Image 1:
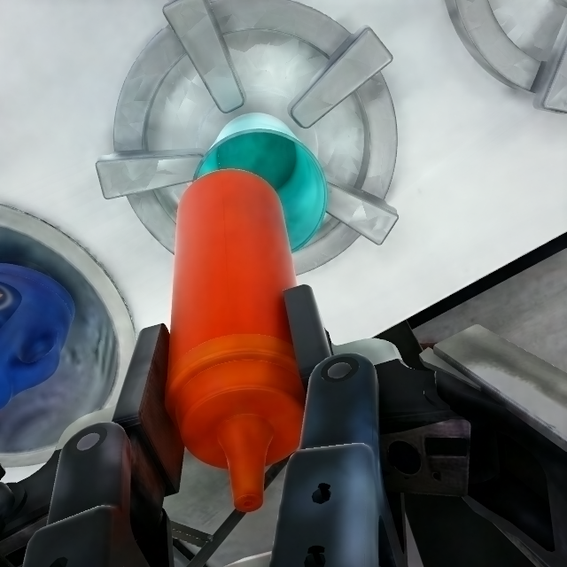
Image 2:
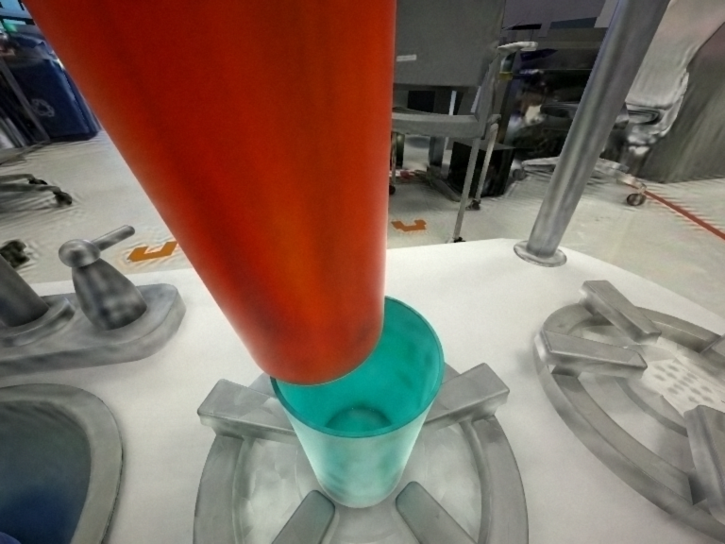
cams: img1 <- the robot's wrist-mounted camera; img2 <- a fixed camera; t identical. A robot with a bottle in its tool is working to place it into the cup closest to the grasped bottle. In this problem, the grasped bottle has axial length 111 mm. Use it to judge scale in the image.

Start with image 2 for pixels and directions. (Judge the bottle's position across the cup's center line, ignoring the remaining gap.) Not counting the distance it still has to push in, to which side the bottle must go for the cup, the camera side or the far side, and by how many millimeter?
To the camera side, 2 mm.
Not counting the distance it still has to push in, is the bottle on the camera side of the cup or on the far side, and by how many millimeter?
On the far side, 2 mm.
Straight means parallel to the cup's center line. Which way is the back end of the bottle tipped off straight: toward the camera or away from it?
The back end is tipped toward the camera.
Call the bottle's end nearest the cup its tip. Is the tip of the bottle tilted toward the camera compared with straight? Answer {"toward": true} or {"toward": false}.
{"toward": false}
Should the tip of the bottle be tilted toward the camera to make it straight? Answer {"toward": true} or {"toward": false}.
{"toward": true}
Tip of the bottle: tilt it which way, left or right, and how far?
3.1° to the left
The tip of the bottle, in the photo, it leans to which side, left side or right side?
right
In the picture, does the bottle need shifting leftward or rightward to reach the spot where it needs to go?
It needs shifting rightward.
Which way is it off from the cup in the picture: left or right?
Left
